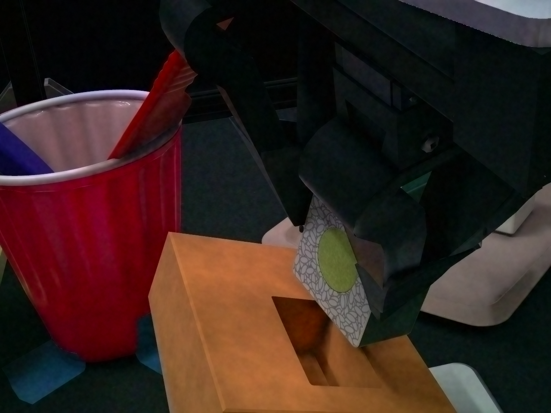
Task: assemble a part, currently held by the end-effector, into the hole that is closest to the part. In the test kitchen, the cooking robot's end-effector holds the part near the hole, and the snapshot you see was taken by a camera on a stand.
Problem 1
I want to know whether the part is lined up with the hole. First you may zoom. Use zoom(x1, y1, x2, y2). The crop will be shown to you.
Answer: zoom(240, 153, 500, 413)
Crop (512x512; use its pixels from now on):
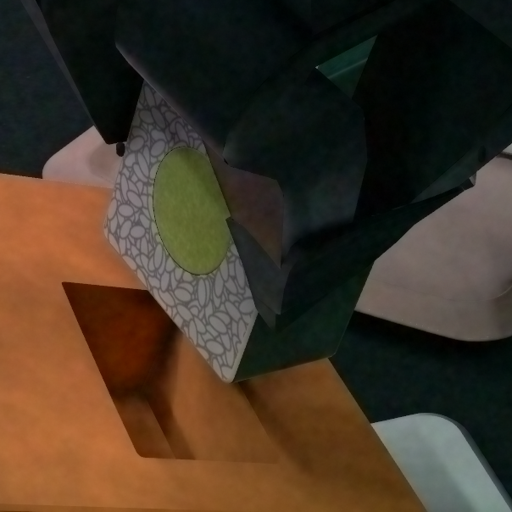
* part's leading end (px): (212, 295)
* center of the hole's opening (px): (165, 368)
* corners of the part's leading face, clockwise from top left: (98, 234), (200, 215), (334, 361), (227, 390)
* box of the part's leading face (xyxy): [98, 215, 334, 390]
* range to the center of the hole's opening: 23.1 cm
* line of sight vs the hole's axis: 57 deg
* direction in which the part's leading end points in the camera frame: [-0.22, 0.83, 0.52]
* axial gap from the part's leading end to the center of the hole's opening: 13.4 mm
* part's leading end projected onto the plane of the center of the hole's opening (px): (182, 362)

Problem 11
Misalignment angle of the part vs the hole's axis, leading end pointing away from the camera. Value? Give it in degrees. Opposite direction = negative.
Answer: 7

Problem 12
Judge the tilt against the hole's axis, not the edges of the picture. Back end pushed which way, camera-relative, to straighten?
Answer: Away from the camera.

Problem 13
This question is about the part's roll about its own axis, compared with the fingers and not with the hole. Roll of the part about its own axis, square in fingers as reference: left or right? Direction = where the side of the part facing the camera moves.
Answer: right

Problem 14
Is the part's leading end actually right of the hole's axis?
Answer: yes

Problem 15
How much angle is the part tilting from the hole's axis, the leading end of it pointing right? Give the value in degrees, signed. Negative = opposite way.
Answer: 4

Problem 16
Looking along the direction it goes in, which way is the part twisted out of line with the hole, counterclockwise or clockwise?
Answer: It's twisted 14° counterclockwise out of line.

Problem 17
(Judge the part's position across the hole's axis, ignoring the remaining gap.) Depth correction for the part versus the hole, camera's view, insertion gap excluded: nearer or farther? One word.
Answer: nearer

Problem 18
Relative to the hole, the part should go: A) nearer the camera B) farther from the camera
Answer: A
